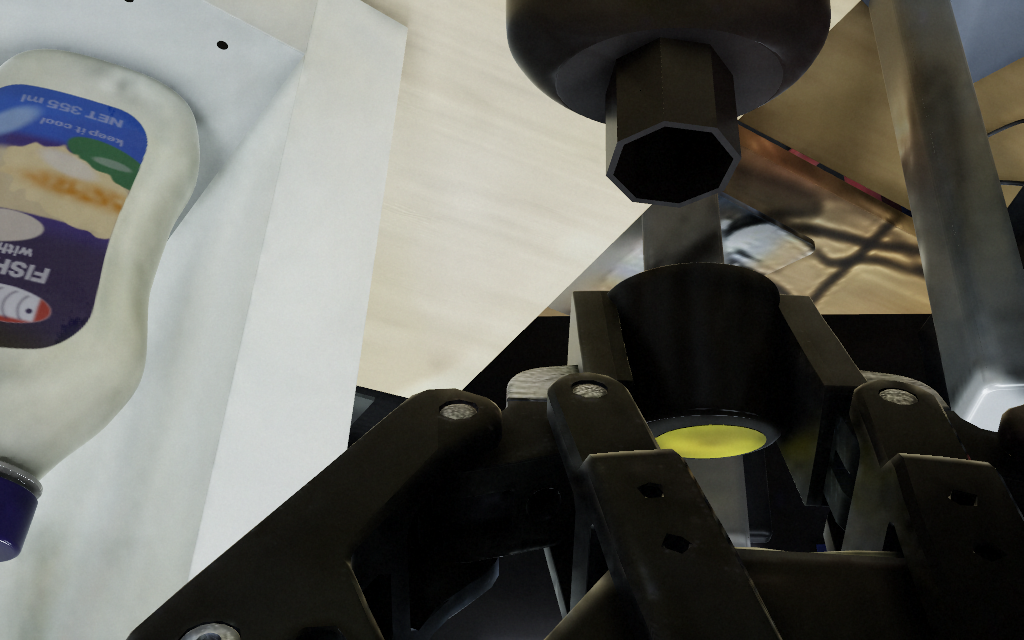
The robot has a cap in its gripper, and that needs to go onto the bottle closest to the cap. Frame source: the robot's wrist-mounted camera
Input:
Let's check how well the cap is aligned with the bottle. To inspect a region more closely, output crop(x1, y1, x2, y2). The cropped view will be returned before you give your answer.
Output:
crop(460, 0, 920, 460)
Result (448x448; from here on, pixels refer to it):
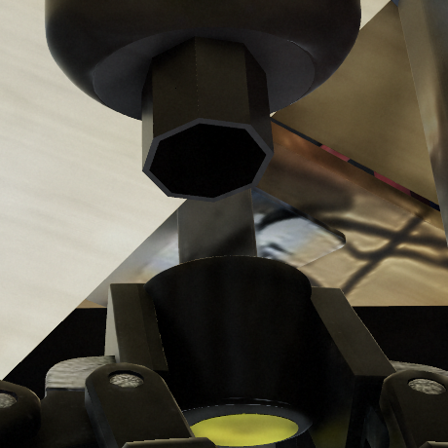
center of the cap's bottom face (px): (223, 294)
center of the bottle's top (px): (207, 162)
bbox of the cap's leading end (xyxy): [139, 254, 311, 328]
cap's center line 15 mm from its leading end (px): (228, 368)
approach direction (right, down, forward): [0.05, -0.86, 0.51]
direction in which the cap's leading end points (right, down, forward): [0.02, -0.91, 0.42]
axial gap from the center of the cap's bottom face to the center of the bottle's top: 29.2 mm
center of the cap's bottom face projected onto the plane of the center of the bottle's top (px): (216, 174)
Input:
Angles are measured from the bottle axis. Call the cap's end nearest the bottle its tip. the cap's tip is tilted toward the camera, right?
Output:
yes
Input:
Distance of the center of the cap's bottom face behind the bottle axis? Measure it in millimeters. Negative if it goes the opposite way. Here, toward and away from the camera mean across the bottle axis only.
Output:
4.0
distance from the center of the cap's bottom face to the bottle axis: 4.3 mm
